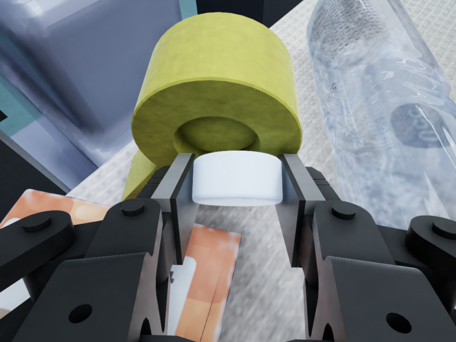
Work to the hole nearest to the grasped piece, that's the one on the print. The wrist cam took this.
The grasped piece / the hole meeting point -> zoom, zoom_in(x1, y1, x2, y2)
zoom_in(110, 30, 330, 250)
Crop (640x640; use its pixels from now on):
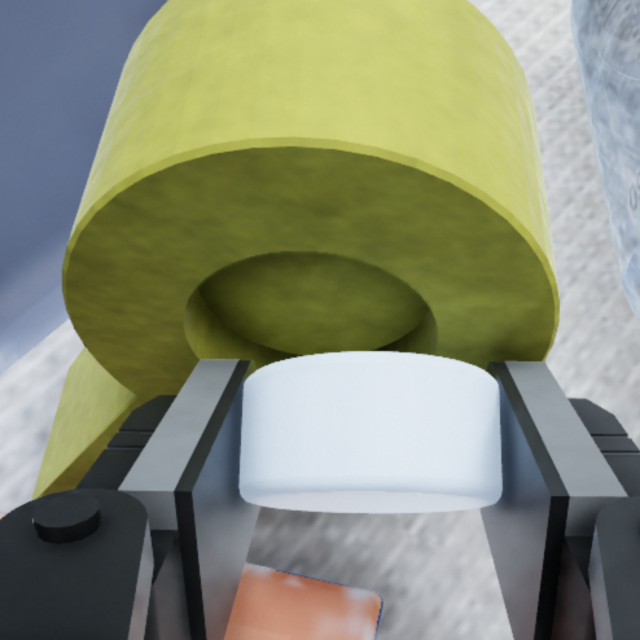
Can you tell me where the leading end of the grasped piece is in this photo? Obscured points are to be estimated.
[370, 384]
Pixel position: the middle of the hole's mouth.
[310, 339]
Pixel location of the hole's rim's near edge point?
[311, 251]
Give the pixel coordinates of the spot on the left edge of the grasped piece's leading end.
[243, 382]
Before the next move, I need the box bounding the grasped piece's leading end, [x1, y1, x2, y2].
[243, 347, 498, 410]
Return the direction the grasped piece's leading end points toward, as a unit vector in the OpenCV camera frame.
[0.01, -0.98, 0.21]
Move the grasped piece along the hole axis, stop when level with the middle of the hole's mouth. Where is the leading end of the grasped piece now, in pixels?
[371, 343]
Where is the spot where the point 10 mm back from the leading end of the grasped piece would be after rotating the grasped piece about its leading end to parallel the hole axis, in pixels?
[367, 454]
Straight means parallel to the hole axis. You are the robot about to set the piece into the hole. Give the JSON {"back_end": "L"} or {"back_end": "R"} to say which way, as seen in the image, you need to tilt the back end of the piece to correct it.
{"back_end": "L"}
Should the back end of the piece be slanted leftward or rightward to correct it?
It should be slanted leftward.
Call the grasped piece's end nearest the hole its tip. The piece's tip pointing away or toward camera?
toward
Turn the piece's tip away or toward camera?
away
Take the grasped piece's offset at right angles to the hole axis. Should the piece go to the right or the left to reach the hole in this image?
The left
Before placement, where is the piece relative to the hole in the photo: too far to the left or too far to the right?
It's too far to the right.
